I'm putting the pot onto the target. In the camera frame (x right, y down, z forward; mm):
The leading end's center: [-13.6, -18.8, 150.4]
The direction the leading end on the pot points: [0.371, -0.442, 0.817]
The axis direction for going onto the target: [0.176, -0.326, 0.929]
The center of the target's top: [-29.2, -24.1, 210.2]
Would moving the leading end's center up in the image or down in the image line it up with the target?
down
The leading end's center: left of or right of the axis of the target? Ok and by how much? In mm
26 mm right
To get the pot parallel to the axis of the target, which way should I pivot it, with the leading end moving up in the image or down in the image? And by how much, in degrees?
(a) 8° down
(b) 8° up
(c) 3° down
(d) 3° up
a
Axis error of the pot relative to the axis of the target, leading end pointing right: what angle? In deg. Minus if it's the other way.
12
